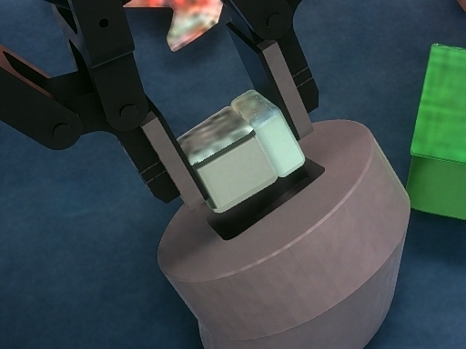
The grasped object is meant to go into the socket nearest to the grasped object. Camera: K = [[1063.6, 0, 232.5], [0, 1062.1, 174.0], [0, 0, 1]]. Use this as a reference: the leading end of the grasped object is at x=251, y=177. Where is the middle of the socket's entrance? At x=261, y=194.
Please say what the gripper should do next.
Tilt the grasped object's tail end 4° left and 5° to the far side, pivoting on its leading end. Turn it 4° counterclockwise, as seen from its tail end. Then slide it straight in.

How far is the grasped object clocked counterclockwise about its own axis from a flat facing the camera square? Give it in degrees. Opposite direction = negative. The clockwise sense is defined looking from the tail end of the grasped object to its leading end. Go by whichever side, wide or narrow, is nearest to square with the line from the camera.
7

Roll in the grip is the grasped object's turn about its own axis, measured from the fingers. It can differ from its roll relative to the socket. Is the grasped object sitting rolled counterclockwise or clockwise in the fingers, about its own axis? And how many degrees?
1° clockwise

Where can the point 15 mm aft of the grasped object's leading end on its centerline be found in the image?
x=230, y=139

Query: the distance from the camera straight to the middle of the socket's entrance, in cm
33.4 cm

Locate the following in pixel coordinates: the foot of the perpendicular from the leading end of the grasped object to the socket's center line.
x=250, y=178

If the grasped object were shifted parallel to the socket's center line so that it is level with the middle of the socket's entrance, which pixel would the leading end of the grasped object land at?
x=262, y=194
